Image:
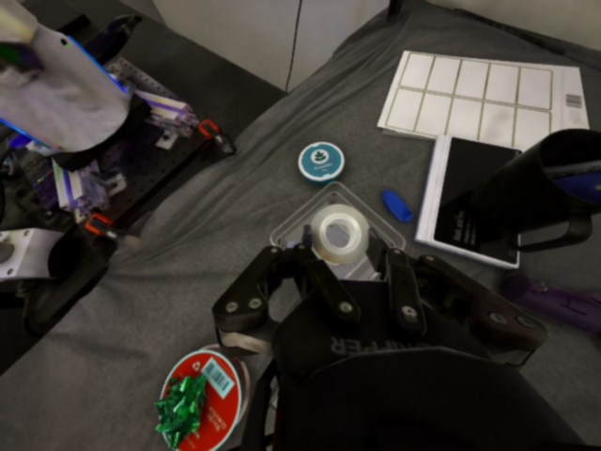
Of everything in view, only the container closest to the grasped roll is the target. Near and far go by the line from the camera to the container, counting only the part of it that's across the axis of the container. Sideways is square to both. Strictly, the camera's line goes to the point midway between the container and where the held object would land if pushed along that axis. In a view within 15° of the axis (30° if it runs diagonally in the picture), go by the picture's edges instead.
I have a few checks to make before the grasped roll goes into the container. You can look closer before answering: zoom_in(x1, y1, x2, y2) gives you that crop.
zoom_in(200, 100, 470, 370)
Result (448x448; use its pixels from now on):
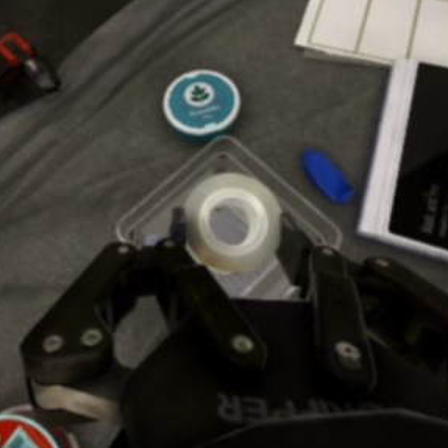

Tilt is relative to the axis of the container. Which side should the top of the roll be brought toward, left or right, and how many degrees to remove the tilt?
Left, 7°

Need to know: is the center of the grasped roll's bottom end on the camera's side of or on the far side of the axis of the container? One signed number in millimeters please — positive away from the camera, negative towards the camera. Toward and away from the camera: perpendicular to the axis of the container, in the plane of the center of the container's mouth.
2

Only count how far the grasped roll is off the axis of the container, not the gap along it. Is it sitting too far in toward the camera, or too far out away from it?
Too far out away from it

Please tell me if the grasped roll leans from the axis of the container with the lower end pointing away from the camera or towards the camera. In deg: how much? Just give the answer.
away, 4°

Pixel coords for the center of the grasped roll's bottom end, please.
(226, 226)

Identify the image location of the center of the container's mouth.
(224, 231)

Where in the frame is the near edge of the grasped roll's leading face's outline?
(211, 270)

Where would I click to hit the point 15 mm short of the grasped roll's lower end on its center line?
(231, 222)

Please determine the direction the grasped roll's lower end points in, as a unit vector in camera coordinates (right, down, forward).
[0.01, 0.22, 0.98]

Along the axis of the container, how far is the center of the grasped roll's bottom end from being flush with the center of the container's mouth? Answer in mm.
Can't tell exactly at this size: roughly 0 to 17 mm. A closer look would settle it.

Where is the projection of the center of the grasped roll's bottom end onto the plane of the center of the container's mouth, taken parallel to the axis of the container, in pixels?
(225, 228)
